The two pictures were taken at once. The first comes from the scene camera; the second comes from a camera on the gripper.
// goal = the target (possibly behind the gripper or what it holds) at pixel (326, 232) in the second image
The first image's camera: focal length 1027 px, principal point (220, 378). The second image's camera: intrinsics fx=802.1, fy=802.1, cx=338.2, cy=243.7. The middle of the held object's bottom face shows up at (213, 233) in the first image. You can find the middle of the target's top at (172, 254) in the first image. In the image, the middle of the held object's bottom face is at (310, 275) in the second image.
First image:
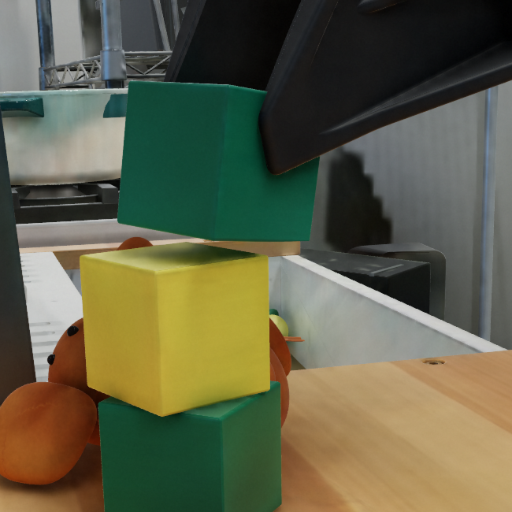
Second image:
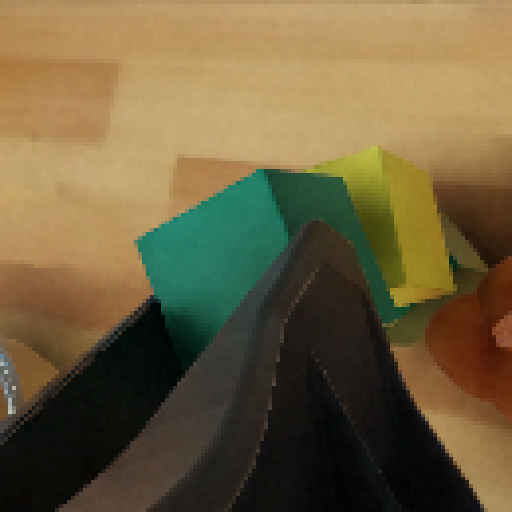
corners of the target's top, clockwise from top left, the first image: (77, 255), (187, 240), (270, 254), (154, 271)
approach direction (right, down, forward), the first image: [0.03, 0.96, 0.27]
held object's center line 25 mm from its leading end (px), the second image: (238, 285)
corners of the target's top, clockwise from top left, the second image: (252, 186), (378, 142), (408, 284), (275, 319)
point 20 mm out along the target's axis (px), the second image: (274, 218)
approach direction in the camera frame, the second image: [0.45, 0.11, 0.89]
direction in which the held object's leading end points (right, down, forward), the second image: [0.44, -0.03, 0.90]
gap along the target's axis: 3.9 mm
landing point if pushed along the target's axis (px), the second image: (319, 277)
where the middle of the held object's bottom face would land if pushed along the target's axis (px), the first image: (214, 252)

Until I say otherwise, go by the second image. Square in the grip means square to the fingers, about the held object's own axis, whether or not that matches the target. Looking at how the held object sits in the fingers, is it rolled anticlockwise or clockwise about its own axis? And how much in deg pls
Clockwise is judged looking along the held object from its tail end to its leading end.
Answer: anticlockwise, 3°

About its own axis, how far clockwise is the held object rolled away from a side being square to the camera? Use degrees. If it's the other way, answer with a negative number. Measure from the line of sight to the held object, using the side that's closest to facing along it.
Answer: -16

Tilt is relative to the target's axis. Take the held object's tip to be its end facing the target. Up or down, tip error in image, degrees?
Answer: Up 8°

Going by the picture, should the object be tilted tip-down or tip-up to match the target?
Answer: tip-down

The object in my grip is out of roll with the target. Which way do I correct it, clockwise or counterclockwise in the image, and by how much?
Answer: Clockwise, by 9°.

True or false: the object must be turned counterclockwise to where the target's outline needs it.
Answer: False

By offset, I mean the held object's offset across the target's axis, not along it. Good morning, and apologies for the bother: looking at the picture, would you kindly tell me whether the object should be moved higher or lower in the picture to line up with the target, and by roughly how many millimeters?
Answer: Higher, by 9.0 mm

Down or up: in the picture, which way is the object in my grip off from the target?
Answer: down

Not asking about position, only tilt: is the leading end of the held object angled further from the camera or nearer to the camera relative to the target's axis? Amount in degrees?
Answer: further, 2°

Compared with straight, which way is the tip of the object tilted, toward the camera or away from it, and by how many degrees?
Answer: Away from the camera, 2°
